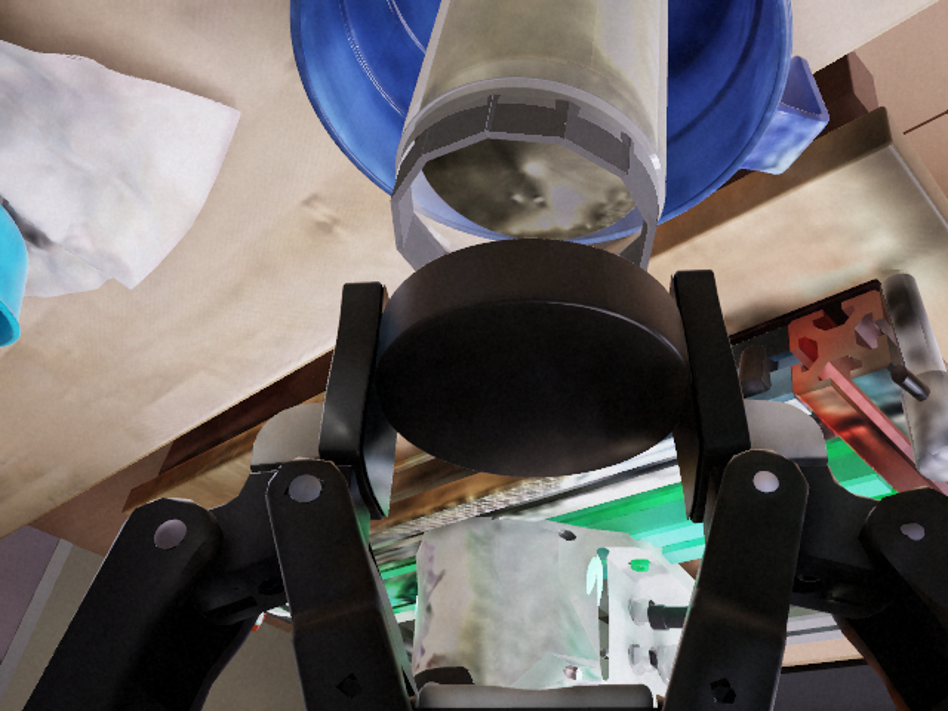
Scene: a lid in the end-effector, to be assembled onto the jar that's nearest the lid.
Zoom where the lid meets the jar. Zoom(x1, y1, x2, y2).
zoom(150, 0, 740, 590)
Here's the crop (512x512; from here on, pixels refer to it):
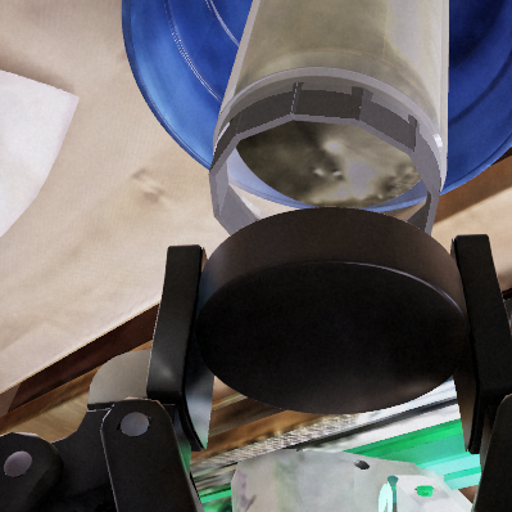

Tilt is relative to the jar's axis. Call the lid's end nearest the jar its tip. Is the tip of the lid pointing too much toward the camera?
No

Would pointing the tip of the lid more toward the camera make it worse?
No

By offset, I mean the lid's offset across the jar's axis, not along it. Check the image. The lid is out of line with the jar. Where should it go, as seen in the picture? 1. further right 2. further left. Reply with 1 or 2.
2

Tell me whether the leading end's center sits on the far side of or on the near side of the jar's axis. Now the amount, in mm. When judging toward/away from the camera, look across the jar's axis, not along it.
11.4 mm to the far side

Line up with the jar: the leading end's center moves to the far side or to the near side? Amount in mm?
11.4 mm to the near side

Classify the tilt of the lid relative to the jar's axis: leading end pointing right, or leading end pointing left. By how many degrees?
7.1° left
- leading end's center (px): x=329, y=296
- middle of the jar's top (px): x=321, y=206
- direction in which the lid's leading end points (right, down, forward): [0.02, -0.78, 0.62]
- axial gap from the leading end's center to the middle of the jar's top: 13.3 mm
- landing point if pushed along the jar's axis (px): x=336, y=247
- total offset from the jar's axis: 12.3 mm
